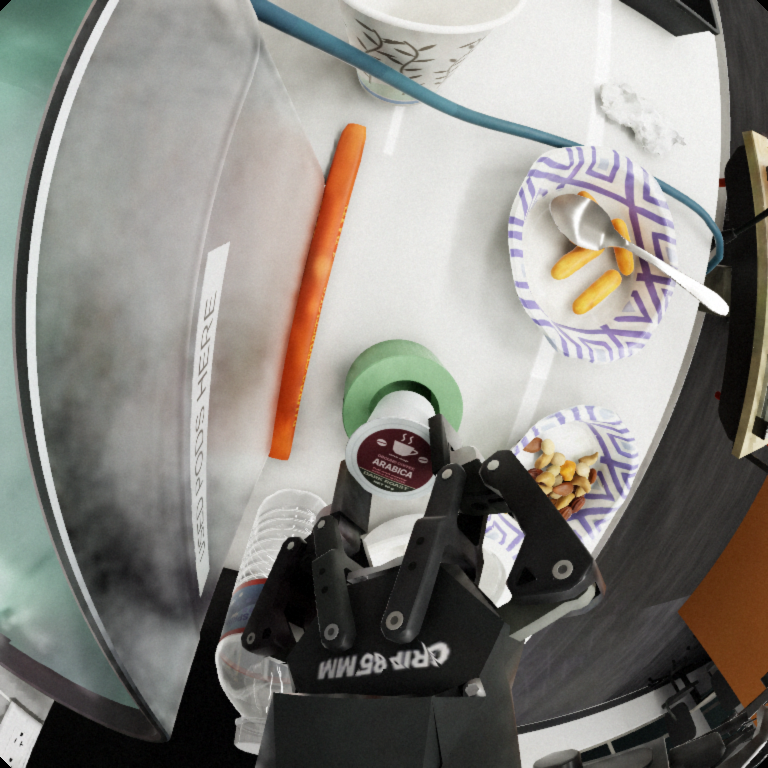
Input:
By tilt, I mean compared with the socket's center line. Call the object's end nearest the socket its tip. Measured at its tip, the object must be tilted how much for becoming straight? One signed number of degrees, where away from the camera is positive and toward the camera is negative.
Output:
+2°

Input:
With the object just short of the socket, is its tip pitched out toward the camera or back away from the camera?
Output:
Out toward the camera

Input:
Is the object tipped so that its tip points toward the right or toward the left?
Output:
Its tip points toward the right.

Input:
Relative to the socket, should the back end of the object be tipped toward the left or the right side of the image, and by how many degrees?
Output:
Toward the right side, 13 degrees

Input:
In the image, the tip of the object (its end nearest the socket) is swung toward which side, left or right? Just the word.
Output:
right
